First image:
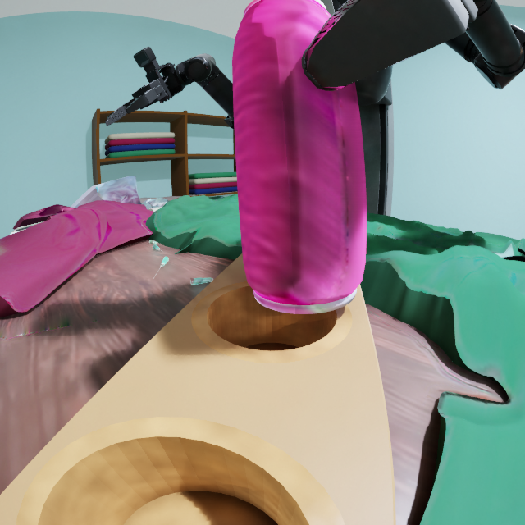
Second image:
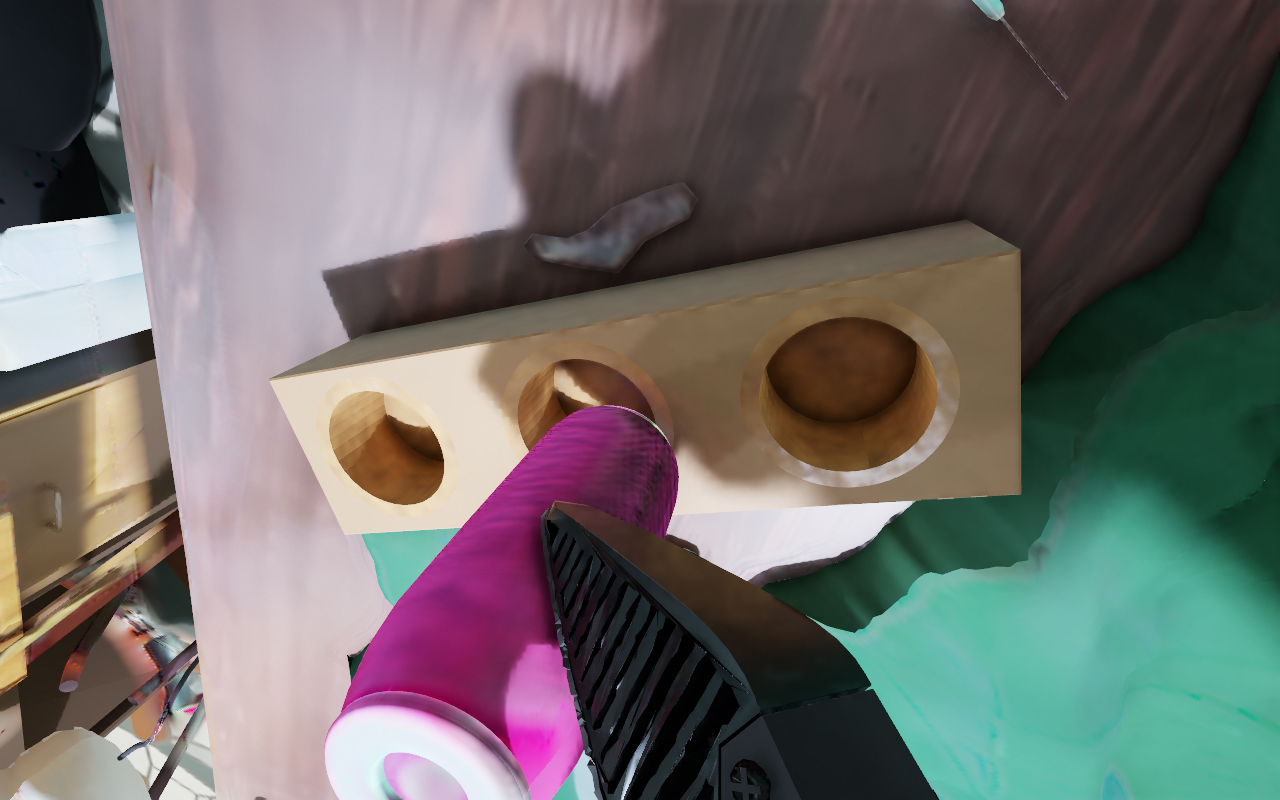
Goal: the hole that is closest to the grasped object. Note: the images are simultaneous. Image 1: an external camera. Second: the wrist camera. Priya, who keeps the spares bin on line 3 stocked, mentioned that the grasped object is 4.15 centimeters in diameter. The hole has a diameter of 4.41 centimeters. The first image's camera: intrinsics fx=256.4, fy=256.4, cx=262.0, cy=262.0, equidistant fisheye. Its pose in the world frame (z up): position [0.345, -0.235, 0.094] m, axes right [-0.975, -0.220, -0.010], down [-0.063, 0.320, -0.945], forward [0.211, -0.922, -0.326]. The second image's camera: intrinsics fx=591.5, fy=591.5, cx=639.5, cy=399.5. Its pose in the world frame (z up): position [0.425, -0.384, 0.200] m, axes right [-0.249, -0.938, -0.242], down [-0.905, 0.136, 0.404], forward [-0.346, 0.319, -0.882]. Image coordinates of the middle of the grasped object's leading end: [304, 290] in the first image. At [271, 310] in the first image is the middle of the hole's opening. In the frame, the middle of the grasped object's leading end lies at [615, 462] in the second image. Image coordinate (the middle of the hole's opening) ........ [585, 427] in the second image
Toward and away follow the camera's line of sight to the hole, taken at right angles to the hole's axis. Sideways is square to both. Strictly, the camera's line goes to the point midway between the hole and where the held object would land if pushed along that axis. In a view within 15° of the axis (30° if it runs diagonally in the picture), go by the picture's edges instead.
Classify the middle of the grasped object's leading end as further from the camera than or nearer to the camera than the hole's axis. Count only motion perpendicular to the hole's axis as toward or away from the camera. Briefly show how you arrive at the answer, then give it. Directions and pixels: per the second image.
The second image: leading end at [615, 462], hole at [585, 427]
The first image: leading end at [304, 290], hole at [271, 310]
Let g be the gap along the axis, d the offset away from the second image's camera, and s the offset to the right in the second image
s ≈ 13.0 mm
In the second image it looks 3.2 mm out along the axis: 0.55 g + 0.83 d - 0.06 s = 3.2
In the first image it looks 6.9 mm out along the axis: 0.87 g - 0.41 d + 0.28 s = 6.9
Solving: g = 4.6 mm, d = 1.8 mm
Final answer: Further
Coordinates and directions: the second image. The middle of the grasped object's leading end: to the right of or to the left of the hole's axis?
Right
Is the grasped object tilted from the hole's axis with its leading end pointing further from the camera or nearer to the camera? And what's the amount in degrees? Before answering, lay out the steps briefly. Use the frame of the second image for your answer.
Leading end at [615, 462]
50 mm back along its center line: [556, 561]
If it were straight, that would be at [552, 574]
The difference has a component of 13.0 px nearer to the camera
At about 3.32 px/mm, that's 13.0 / 3.32 = 3.9 mm
Its tail end leans asin(3.9 / 50) = 4° that way, so its leading end points further from the camera
Final answer: Further, 4°
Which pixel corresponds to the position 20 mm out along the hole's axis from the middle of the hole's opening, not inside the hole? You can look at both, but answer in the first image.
[272, 253]
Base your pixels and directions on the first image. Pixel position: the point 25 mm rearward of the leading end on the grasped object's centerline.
[303, 220]
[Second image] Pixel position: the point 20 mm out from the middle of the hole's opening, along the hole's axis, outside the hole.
[561, 460]
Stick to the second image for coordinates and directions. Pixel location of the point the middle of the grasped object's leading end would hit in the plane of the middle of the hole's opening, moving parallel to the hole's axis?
[619, 455]
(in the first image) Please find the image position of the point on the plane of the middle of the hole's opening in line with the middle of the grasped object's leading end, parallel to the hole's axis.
[304, 301]
